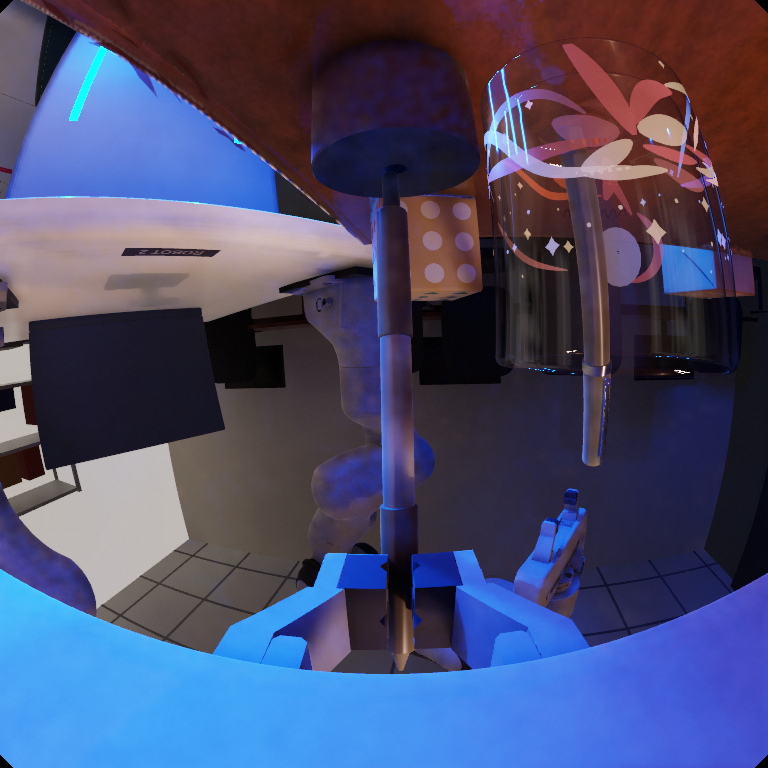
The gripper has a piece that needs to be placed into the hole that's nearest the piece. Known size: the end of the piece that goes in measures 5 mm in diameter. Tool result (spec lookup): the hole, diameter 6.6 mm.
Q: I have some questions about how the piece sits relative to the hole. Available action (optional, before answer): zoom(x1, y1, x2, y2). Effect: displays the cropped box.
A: zoom(280, 140, 430, 290)
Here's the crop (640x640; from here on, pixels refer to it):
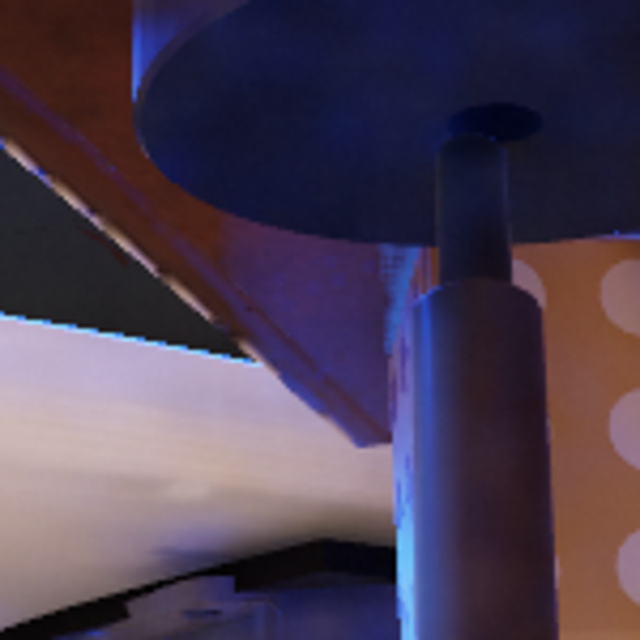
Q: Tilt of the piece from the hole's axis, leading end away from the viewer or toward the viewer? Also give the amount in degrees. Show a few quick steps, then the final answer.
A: If it were straight, the piece would be seen about 65° from end-on
It's seen about 51° from end-on
Its back end leans 65 - 51 = 14° toward the viewer, so its leading end points away from the viewer
Answer: away, 14 degrees
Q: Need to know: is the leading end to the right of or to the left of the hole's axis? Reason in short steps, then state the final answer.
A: Leading end at [470, 151], hole at [494, 124]
Gap along the axis ≈ 0.9 mm
Pushed straight in, it lands at [470, 140]
Its miss has a component of 25.6 px to the left
Scale that way ≈ 14.39 px/mm
Offset = 25.6 / 14.39 = 1.8 mm
Answer: left
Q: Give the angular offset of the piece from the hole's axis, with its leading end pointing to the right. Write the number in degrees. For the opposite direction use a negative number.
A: 1
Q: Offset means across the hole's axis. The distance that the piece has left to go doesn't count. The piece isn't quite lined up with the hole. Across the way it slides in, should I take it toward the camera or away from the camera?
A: toward
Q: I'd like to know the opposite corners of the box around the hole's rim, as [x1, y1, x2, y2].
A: [446, 103, 543, 143]
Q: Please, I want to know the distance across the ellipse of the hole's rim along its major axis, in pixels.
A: 97 px
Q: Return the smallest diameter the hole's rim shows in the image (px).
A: 40 px
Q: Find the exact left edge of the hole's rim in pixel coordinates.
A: [446, 126]
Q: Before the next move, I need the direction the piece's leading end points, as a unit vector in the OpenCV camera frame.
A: [-0.02, -0.99, 0.12]
